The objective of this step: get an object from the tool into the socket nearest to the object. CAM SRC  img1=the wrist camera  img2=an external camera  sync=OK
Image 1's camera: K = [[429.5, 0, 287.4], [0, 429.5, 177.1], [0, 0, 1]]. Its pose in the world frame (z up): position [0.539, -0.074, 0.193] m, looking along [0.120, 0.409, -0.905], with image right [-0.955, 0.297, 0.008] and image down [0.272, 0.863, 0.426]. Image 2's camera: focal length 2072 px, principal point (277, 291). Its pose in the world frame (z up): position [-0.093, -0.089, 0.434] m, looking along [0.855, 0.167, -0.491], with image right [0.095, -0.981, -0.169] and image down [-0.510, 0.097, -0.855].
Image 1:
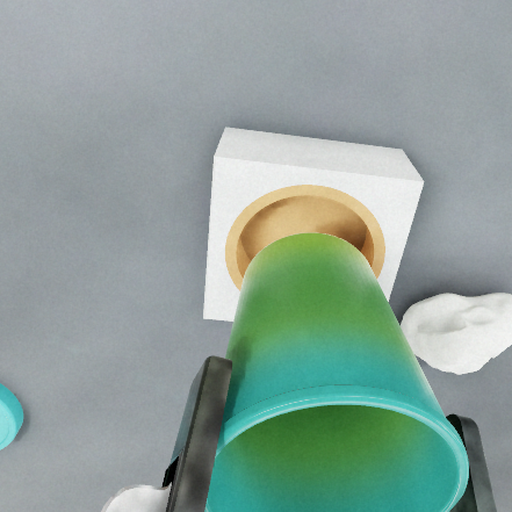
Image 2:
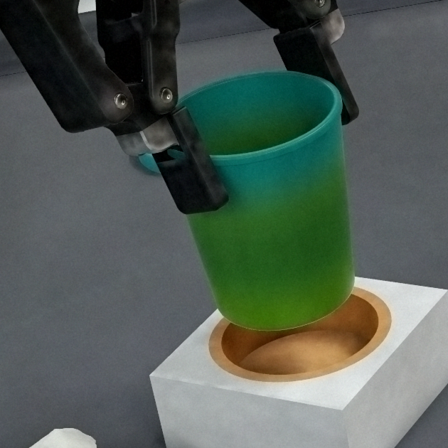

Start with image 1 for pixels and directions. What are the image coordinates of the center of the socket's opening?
(305, 256)
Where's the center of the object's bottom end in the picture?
(307, 284)
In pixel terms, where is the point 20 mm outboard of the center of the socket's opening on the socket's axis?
(307, 286)
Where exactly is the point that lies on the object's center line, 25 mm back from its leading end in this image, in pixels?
(313, 331)
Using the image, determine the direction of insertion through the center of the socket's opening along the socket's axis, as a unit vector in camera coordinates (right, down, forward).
[-0.01, -0.43, 0.90]
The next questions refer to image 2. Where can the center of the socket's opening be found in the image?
(299, 330)
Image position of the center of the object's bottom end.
(286, 294)
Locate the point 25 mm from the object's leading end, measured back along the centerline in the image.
(274, 237)
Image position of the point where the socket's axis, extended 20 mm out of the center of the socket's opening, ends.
(290, 285)
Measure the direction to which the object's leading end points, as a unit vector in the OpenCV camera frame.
[0.18, 0.84, 0.51]
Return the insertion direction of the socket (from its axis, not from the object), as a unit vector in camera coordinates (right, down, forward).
[0.17, 0.85, 0.49]
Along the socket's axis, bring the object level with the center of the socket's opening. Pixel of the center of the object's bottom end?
(293, 331)
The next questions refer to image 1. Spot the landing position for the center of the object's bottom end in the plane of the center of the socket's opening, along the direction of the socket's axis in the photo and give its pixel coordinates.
(305, 261)
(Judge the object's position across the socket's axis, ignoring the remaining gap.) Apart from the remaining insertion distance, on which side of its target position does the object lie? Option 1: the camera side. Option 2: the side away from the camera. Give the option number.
2
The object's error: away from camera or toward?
Away from the camera.
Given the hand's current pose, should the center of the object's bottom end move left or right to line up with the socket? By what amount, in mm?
Left, 0.2 mm
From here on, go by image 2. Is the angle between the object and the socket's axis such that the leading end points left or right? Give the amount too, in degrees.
Right, 1°
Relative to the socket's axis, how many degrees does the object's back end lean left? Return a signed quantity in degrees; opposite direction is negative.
+1
